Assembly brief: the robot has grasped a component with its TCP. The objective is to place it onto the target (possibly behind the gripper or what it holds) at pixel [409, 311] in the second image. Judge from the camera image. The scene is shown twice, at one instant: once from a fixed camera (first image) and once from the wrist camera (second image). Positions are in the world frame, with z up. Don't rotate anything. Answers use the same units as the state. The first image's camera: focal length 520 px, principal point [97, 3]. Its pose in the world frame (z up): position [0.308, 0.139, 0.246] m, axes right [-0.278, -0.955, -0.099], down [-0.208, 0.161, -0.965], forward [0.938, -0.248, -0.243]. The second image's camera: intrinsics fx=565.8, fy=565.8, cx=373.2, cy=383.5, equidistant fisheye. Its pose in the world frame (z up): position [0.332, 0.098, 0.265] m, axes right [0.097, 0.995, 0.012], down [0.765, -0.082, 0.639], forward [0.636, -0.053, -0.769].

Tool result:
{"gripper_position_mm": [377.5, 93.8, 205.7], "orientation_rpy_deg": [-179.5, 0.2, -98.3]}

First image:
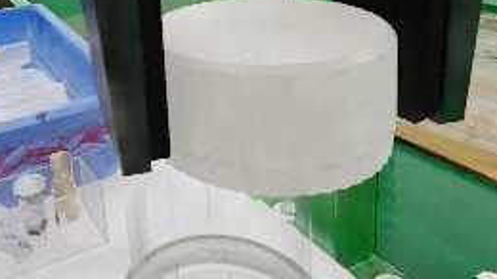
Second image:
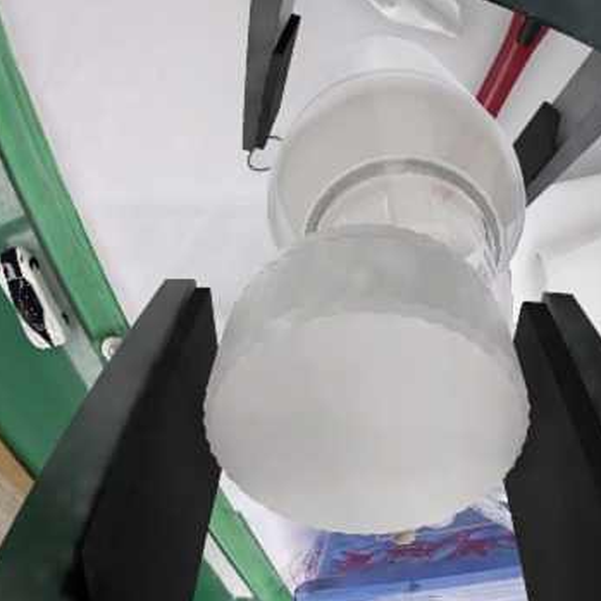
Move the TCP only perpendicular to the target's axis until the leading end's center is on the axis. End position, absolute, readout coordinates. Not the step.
[382.7, 100.5, 205.7]

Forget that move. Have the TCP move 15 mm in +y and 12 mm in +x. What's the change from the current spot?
[12.0, 15.0, 0.0]
